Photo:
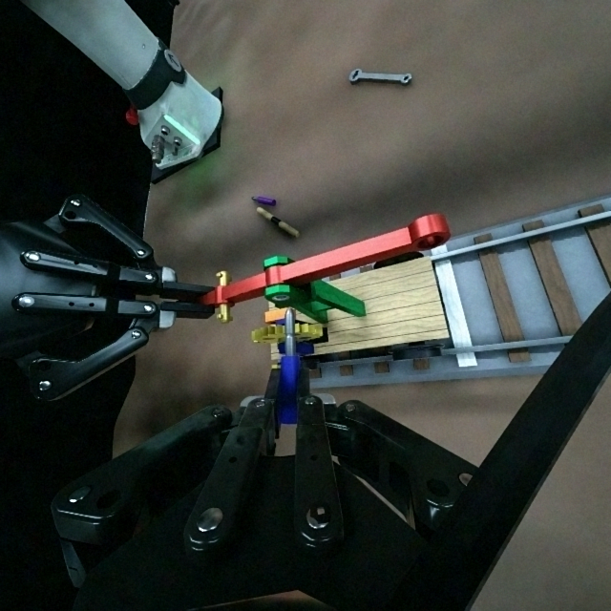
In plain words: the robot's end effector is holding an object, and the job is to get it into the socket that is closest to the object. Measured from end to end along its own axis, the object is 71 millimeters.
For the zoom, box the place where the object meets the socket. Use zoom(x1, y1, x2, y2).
zoom(250, 280, 350, 380)
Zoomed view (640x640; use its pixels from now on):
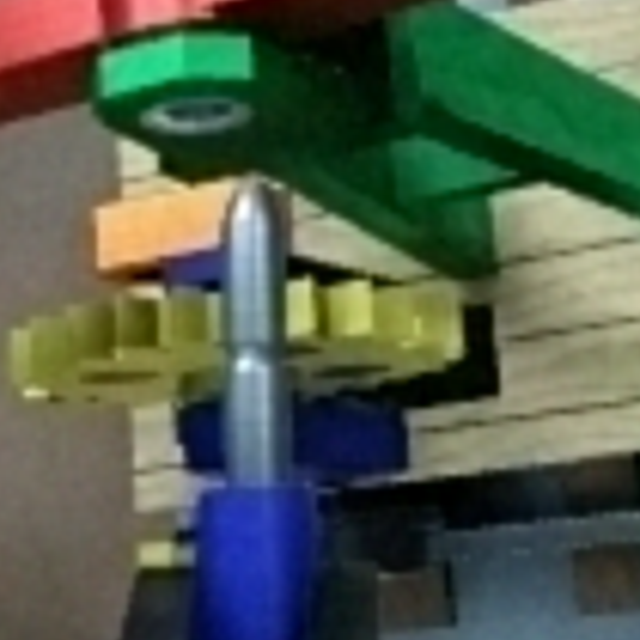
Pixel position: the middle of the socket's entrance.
(196, 115)
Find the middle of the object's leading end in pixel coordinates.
(252, 192)
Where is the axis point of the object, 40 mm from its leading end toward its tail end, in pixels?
(259, 575)
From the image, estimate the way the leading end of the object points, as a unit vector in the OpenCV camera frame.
[-0.03, -0.97, 0.25]
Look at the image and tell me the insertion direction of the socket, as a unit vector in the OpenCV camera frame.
[-0.09, -0.96, 0.27]
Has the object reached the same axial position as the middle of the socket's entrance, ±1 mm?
No
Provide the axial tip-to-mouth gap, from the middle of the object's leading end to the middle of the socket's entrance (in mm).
8.2 mm
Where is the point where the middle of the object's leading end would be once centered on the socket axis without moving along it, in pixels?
(201, 189)
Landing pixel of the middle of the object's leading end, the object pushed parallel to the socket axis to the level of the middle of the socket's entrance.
(246, 119)
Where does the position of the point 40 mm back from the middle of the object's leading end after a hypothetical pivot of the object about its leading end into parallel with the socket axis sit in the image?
(280, 574)
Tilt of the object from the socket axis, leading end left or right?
Right
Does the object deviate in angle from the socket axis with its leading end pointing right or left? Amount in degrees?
Right, 3 degrees
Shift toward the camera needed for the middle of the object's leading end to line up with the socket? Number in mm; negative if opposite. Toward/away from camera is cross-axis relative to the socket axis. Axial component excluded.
2.7
